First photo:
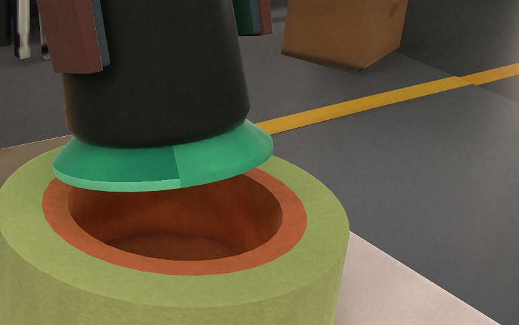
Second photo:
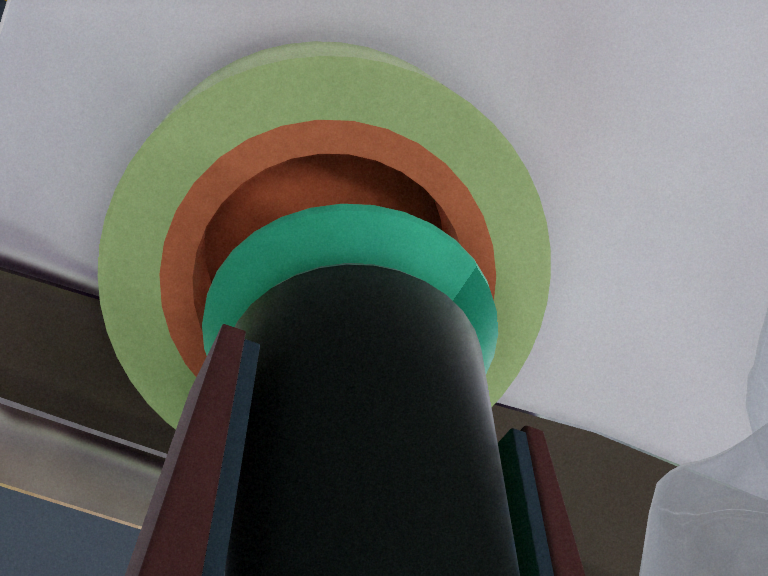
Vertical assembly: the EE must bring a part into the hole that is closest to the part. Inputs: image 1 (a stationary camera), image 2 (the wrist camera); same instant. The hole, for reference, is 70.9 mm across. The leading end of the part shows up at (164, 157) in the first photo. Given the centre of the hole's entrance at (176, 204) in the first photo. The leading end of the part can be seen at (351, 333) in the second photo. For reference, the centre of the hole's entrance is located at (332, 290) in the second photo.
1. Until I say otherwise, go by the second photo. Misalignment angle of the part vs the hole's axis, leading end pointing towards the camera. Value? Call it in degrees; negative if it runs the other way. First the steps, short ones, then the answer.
If it were straight, the part would be seen about 25° from end-on
It's seen about 38° from end-on
Its rear end leans 38 - 25 = 13° further from the camera, so its leading end points nearer to the camera
Answer: 13
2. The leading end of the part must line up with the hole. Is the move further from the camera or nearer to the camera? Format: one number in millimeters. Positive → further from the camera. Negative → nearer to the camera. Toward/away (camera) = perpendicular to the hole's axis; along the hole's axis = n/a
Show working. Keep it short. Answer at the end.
The second photo: leading end at (351, 333), hole at (332, 290)
The first photo: leading end at (164, 157), hole at (176, 204)
Let g be the gap along the axis, d the offset away from the second photo's camera, and s the offset to the right in the second photo
s ≈ 2.9 mm
In the second photo it looks 10.7 mm out along the axis: 0.37 g + 0.93 d - 0.02 s = 10.7
In the first photo it looks 14.8 mm out along the axis: 0.88 g + 0.15 d - 0.45 s = 14.8
Solving: g = 17.5 mm, d = 4.6 mm
Answer: -4.6
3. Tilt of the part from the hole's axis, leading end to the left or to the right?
right
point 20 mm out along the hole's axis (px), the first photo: (181, 149)
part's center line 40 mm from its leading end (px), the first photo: (151, 33)
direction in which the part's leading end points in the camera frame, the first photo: [0.07, 0.96, 0.28]
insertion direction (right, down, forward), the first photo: [-0.11, 0.90, 0.43]
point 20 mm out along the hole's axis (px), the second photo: (337, 322)
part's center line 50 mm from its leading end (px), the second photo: (354, 500)
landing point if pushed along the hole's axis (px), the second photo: (345, 304)
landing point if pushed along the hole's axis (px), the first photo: (160, 204)
